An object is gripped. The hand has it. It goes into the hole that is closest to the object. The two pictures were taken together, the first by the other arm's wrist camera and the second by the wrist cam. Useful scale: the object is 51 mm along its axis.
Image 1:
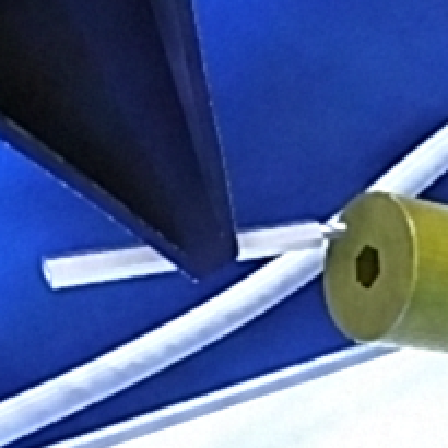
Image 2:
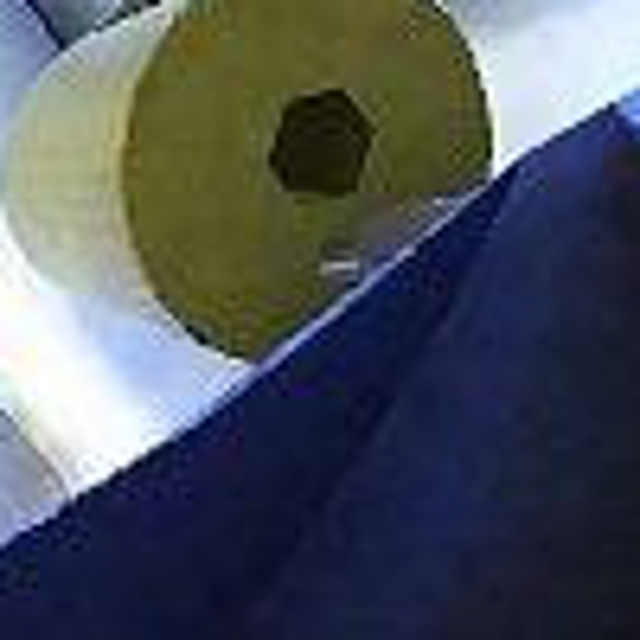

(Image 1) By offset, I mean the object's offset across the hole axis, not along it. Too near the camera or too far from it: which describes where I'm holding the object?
Too far from it.

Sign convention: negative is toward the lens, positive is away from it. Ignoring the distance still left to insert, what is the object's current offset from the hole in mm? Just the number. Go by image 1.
4.5

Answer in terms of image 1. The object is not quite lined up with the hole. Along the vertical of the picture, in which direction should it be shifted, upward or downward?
Downward

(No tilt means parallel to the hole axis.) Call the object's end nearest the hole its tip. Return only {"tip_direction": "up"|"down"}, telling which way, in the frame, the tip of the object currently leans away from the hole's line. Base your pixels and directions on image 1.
{"tip_direction": "up"}

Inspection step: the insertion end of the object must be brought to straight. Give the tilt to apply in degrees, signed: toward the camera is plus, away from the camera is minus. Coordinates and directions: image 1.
-13°
